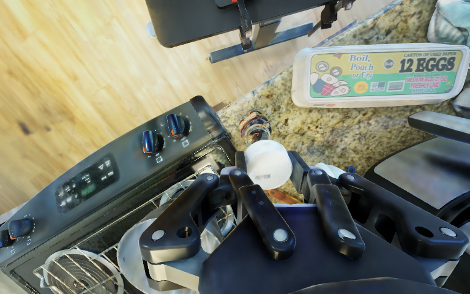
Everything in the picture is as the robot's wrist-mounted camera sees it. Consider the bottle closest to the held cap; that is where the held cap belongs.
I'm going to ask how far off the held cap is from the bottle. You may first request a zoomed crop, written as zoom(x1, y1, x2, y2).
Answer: zoom(210, 100, 310, 200)
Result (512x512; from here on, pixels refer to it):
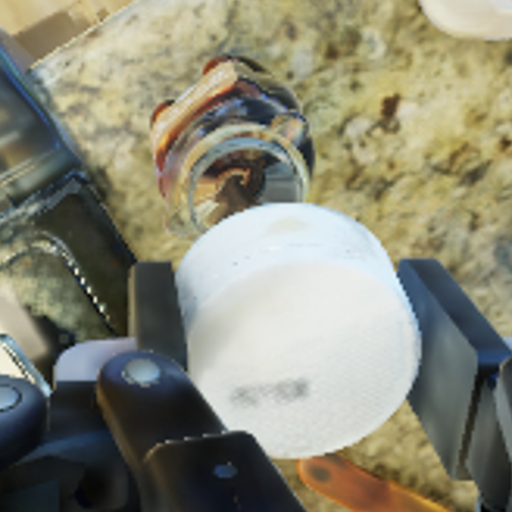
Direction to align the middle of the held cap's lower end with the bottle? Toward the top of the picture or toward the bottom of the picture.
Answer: down
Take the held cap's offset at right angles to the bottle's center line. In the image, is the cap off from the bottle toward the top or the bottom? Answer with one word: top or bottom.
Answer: top
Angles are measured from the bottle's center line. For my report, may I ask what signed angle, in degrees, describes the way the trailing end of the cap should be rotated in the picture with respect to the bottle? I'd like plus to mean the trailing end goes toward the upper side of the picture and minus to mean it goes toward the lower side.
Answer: +10.8°
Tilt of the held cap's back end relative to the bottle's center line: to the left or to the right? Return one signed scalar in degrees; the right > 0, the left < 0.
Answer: 2.7
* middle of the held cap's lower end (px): (281, 304)
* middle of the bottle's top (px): (247, 201)
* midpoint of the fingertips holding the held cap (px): (281, 302)
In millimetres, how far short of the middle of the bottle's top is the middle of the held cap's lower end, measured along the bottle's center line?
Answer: Unclear from this far: probably 97 to 126 mm. A closer look would settle it.
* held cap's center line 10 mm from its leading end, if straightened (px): (288, 325)
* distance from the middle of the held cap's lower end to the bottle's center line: 9.9 mm
